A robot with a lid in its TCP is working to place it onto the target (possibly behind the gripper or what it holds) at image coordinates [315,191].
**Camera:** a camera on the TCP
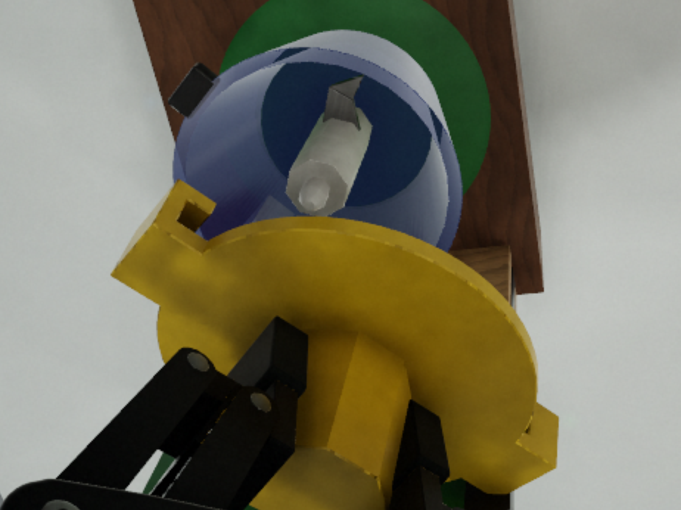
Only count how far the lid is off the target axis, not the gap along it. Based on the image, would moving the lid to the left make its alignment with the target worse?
No
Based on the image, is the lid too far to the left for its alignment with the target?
No
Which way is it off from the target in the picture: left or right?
Right
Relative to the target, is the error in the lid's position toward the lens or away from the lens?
Away from the lens
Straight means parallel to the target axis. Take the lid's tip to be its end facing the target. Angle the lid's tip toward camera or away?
away
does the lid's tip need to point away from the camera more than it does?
yes
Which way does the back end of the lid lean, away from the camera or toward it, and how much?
Away from the camera, 14.6 degrees.
